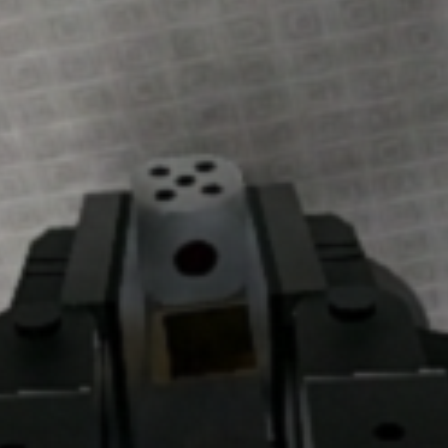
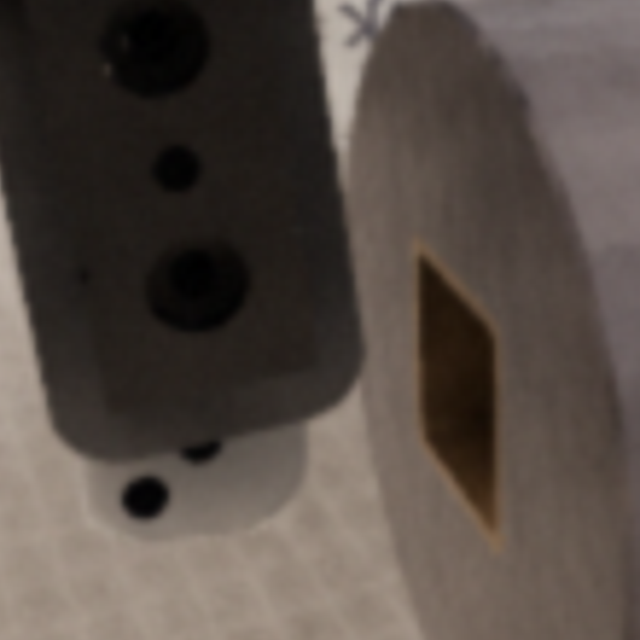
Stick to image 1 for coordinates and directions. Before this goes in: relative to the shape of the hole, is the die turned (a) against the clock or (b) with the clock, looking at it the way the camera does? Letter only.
a

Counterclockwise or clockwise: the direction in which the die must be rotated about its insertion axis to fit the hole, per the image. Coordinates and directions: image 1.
clockwise

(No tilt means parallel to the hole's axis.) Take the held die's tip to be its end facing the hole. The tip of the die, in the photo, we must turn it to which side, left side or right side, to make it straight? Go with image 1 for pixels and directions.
right

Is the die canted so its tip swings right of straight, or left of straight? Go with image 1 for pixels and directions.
Left

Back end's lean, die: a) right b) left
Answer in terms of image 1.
a

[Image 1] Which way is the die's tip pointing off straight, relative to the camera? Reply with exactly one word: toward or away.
away

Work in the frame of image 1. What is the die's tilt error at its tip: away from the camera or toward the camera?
The tip is off by 4° away from the camera.

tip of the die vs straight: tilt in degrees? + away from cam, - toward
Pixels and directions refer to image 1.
+4°

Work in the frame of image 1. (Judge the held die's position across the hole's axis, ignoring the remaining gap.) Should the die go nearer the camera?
No

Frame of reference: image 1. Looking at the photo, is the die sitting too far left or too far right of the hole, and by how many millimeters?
Too far left, 2.7 mm
